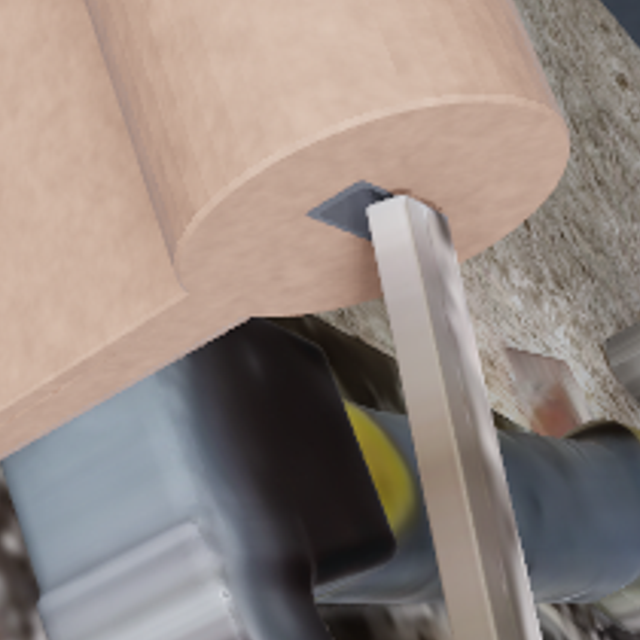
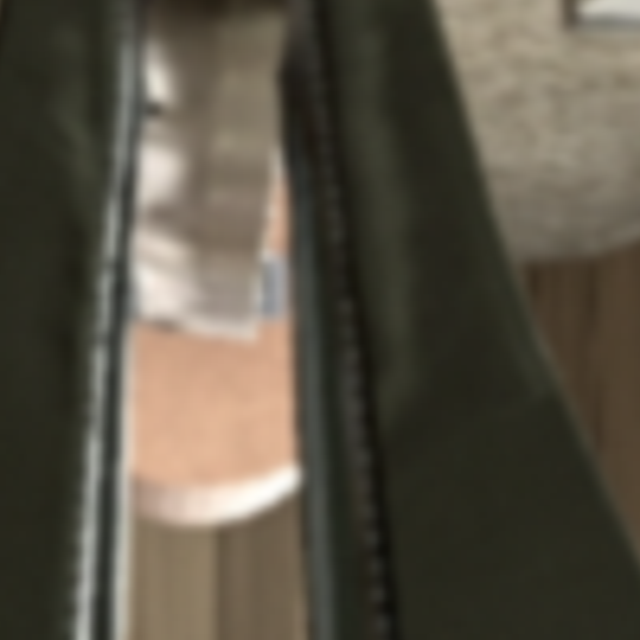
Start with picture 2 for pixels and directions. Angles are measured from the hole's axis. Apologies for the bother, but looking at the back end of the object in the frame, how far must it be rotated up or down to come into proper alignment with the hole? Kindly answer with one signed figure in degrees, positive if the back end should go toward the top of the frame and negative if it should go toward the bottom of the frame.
-10°

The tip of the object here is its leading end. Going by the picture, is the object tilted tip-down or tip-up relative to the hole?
tip-down

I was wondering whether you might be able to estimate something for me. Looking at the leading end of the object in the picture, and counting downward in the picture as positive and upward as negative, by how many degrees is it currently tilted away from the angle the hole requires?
+10°

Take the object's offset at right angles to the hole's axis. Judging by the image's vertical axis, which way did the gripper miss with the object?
Down

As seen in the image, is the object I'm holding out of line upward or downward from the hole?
downward

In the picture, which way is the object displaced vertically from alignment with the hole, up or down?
Down

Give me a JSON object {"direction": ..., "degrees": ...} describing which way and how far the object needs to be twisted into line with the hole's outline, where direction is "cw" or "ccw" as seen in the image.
{"direction": "ccw", "degrees": 7}

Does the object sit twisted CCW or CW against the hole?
It sits twisted 7° CW.
